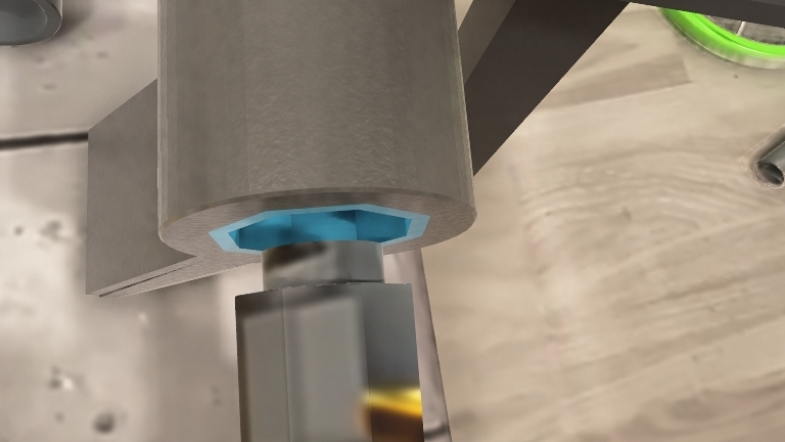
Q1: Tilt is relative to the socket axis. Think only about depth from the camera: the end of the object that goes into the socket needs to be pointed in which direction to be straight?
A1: Away from the camera

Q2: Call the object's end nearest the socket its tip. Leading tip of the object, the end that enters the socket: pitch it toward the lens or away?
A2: Away

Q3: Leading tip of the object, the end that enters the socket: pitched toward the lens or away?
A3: Toward the lens
